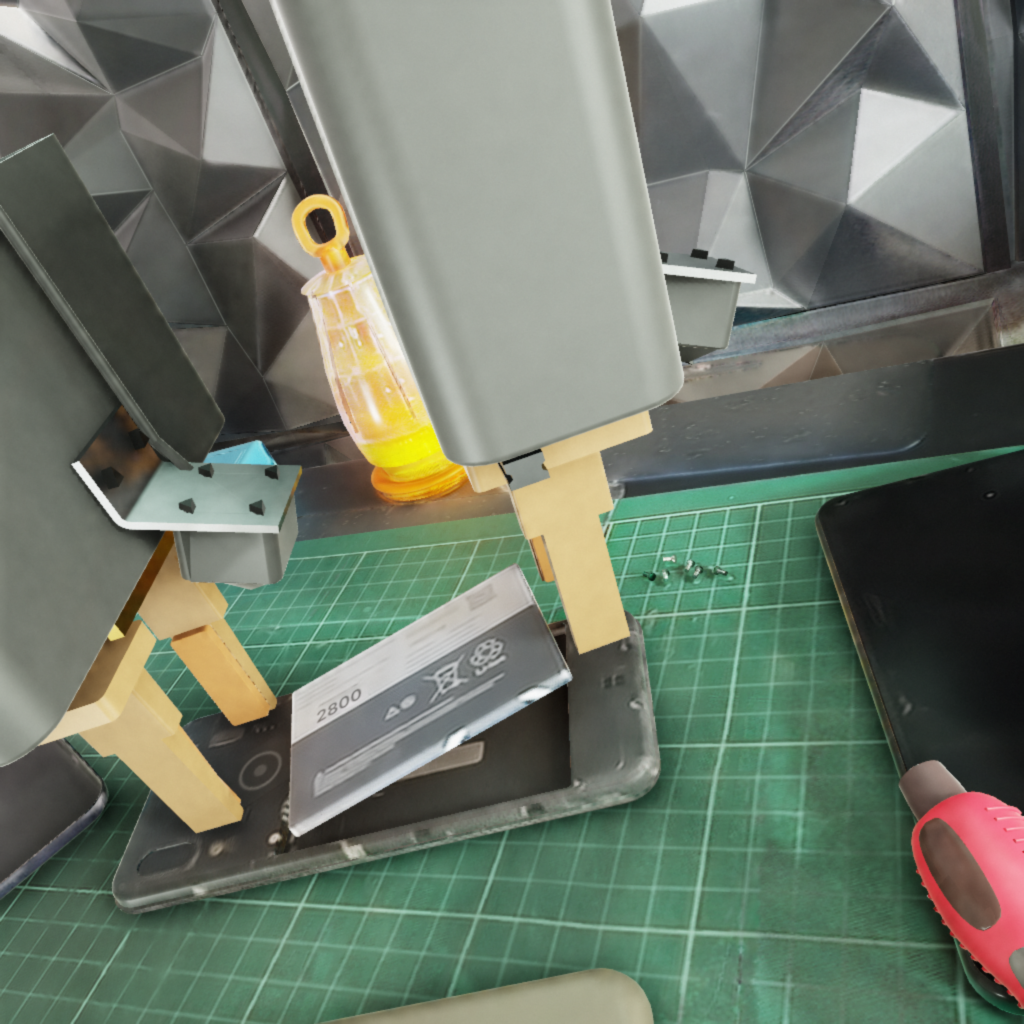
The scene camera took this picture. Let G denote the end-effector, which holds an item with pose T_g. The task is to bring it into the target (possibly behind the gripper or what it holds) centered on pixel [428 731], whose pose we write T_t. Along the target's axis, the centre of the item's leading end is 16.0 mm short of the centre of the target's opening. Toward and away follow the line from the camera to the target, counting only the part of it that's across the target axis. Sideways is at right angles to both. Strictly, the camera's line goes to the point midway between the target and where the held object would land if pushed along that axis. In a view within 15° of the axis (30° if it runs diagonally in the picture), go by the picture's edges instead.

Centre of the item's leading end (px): (421, 691)
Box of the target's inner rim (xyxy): [271, 621, 572, 856]
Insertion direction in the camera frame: [0.34, 0.79, 0.50]
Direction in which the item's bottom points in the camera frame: [0.48, 0.77, 0.43]
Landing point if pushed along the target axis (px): (444, 733)

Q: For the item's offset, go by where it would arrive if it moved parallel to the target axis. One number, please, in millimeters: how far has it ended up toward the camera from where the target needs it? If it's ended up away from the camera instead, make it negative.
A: +4.2 mm

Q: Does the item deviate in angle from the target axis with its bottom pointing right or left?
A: Right

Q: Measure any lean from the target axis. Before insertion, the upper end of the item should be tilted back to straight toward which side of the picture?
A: Right

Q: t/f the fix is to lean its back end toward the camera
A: true

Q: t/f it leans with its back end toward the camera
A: false

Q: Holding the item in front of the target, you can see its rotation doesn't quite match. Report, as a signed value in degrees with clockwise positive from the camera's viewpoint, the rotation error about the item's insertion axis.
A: -14 degrees

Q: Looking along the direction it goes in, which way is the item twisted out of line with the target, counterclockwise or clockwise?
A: It's twisted 14° counterclockwise out of line.

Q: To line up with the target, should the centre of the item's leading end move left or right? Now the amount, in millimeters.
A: 3.5 mm left

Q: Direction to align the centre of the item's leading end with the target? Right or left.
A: Left
